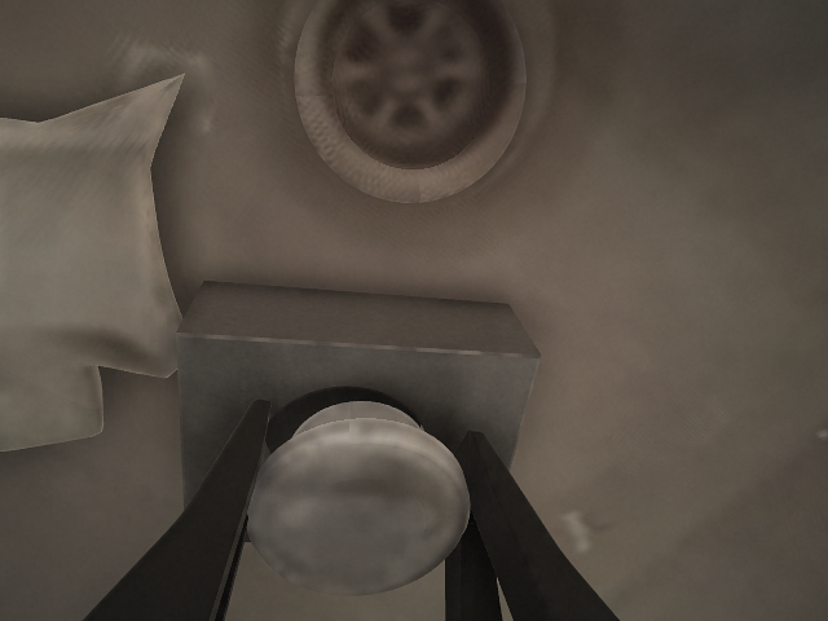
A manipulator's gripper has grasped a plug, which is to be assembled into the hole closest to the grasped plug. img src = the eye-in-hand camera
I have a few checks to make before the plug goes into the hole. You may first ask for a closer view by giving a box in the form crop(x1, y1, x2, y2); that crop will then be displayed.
crop(180, 281, 520, 621)
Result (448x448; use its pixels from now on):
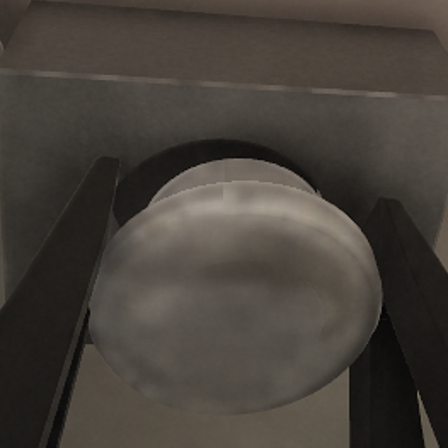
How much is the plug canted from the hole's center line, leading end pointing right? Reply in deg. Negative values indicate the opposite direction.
0
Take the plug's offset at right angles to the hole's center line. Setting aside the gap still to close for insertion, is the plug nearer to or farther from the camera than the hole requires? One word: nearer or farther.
nearer
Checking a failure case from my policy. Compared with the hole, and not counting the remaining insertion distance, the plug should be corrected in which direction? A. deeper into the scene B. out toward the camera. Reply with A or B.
A
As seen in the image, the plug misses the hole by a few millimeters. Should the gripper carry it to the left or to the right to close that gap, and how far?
To the left, 3.1 mm
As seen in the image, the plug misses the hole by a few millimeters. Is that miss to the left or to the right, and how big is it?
To the right, 3.1 mm
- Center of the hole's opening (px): (216, 232)
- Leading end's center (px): (235, 234)
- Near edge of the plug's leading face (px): (233, 157)
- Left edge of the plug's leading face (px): (139, 240)
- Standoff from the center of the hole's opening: 4.1 mm
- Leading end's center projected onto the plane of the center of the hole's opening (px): (234, 218)
